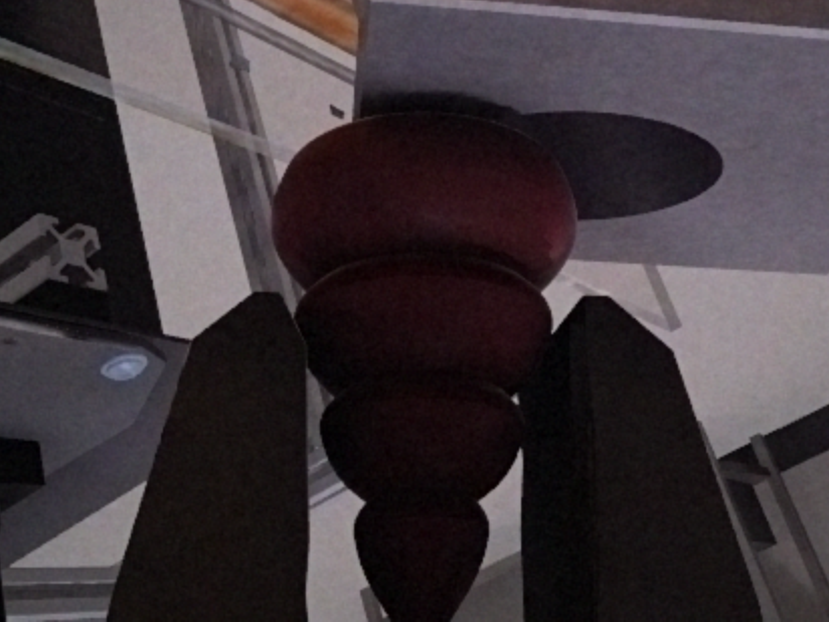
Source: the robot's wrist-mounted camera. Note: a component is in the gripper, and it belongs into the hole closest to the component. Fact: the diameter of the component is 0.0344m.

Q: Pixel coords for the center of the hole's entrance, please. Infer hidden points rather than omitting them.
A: (570, 172)
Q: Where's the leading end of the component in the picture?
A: (425, 169)
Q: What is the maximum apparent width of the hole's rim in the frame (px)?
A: 304
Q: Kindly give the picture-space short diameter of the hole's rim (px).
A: 109
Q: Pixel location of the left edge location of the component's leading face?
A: (294, 170)
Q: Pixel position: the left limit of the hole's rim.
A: (419, 169)
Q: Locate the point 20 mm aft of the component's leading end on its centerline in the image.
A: (423, 331)
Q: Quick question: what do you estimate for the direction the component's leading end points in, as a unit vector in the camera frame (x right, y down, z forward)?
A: [-0.02, -0.86, 0.50]
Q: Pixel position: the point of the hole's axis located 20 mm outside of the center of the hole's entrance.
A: (571, 332)
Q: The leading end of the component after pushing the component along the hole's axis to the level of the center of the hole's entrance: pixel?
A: (426, 146)
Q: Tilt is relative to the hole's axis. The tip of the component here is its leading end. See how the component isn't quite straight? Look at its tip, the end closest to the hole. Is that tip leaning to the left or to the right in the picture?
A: Left
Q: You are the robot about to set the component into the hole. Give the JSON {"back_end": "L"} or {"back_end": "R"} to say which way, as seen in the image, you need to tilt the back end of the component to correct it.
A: {"back_end": "L"}
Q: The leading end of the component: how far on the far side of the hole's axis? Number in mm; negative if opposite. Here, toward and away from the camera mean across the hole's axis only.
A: -7
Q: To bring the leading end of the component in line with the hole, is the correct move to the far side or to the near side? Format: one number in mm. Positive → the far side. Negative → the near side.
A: 7
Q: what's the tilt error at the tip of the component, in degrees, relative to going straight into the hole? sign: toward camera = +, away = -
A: -8°
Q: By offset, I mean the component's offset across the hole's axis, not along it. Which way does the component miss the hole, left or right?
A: left
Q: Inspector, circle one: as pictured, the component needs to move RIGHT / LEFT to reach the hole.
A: Right
